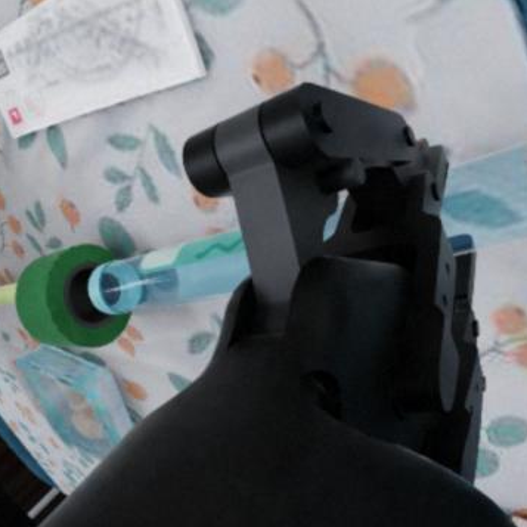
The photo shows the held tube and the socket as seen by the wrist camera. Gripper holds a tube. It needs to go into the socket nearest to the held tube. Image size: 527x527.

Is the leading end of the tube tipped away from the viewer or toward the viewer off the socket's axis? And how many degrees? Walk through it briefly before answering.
If it were straight, the tube would be seen about 36° from end-on
It's seen about 36° from end-on
Its tail end leans 36 - 36 = 0°
So: 0 degrees
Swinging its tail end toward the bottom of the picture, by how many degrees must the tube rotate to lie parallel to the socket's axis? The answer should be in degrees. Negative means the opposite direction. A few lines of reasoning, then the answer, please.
Leading end at (107, 289)
50 mm back along its center line: (162, 278)
If it were straight, that would be at (163, 279)
The difference has a component of 1.2 px toward the top of the picture
At about 1.9 px/mm, that's 1.2 / 1.9 = 0.6 mm
Its tail end leans asin(0.6 / 50) = 1° that way, so its leading end points toward the bottom of the picture
So: 1
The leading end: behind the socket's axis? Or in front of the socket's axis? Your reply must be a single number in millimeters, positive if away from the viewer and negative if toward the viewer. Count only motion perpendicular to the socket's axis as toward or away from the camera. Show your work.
Leading end at (107, 289), socket at (92, 295)
Gap along the axis ≈ 20.8 mm
Pushed straight in, it lands at (89, 292)
Its miss has a component of 2.9 px toward the viewer
Scale that way ≈ 1.28 px/mm
Offset = 2.9 / 1.28 = 2.3 mm
So: -2.3
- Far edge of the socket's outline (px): (114, 291)
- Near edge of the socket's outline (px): (68, 298)
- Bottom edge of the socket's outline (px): (97, 322)
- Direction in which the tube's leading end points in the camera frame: [-0.66, 0.24, 0.72]
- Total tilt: 1 degree
